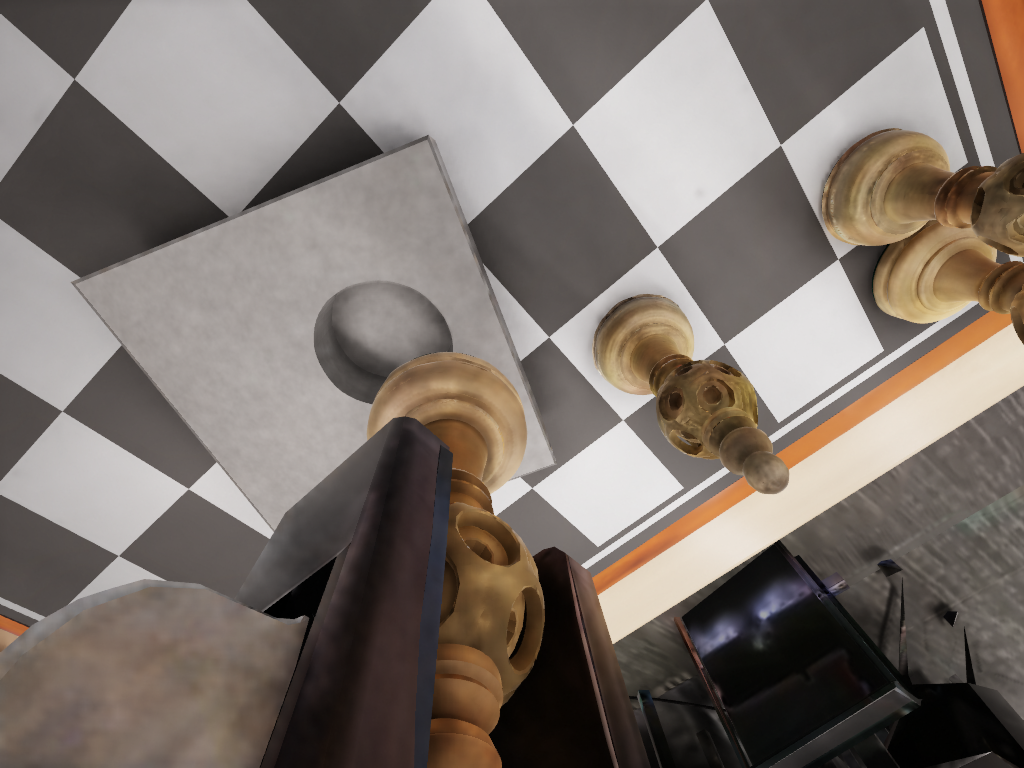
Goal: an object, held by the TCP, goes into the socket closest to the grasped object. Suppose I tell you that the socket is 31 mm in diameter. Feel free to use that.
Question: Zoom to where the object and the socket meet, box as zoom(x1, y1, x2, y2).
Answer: zoom(200, 110, 670, 580)
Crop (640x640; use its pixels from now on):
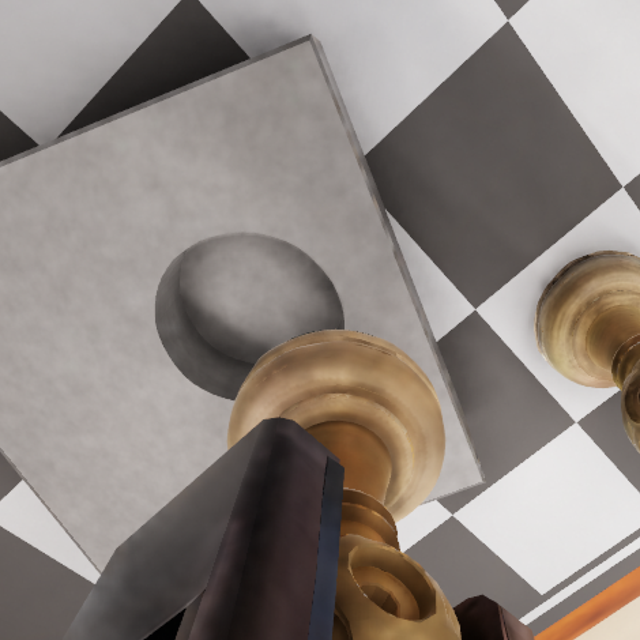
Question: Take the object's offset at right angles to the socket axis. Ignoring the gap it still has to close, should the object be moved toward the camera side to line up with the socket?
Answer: Yes
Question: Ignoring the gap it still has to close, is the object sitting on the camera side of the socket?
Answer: No
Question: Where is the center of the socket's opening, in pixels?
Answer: [251, 322]
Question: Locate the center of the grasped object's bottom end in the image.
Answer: [339, 419]
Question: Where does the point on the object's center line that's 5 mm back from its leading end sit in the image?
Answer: [338, 436]
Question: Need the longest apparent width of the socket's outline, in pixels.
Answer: 193
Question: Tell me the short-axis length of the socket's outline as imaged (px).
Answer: 168
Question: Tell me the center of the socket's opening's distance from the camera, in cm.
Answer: 11.1 cm
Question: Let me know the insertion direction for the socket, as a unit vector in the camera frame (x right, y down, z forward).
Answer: [-0.10, -0.43, 0.90]
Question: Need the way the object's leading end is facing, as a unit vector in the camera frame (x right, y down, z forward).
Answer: [-0.09, -0.41, 0.91]
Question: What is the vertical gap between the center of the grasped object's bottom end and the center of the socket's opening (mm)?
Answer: 24.0
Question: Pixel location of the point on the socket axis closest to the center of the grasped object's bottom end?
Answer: [225, 386]
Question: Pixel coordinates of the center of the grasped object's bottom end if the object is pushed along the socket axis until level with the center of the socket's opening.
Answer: [342, 351]
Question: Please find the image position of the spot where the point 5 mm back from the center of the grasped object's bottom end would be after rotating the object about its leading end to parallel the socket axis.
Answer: [338, 437]
